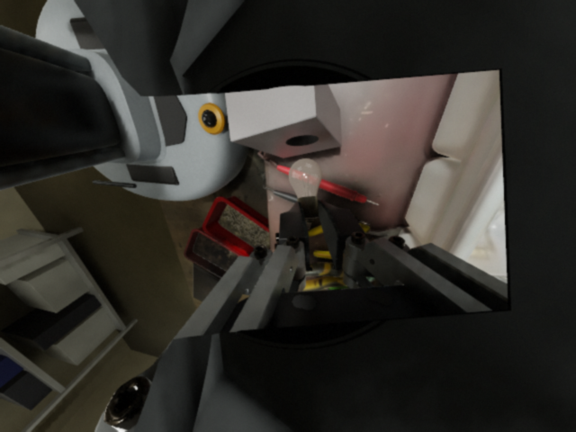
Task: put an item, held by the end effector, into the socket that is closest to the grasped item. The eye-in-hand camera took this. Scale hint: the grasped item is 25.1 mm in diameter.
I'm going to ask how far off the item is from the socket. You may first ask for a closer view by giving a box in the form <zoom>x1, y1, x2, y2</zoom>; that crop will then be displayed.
<zoom>240, 120, 370, 250</zoom>
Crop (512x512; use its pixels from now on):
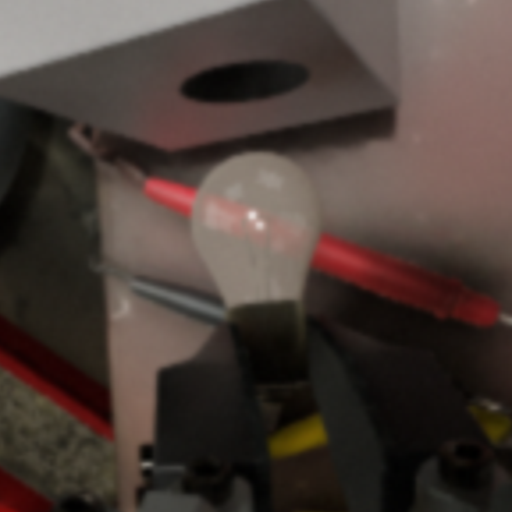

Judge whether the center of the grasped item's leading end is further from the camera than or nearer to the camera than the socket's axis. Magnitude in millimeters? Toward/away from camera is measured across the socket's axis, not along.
Hard to tell from this view: somewhere between 9.0 mm nearer and 1.0 mm further. A closer look or another angle would help.

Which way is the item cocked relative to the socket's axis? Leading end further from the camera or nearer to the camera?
Further
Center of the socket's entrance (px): (244, 83)
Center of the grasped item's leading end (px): (250, 156)
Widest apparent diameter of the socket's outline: 132 px
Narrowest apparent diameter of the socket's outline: 40 px
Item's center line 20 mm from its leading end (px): (260, 258)
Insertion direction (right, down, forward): [-0.09, -0.99, -0.11]
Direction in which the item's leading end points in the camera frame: [-0.09, -1.00, 0.03]
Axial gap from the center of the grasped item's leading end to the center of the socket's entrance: 15.0 mm
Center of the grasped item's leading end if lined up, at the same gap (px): (250, 161)
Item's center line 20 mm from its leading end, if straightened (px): (258, 260)
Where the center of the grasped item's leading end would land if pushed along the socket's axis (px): (244, 75)
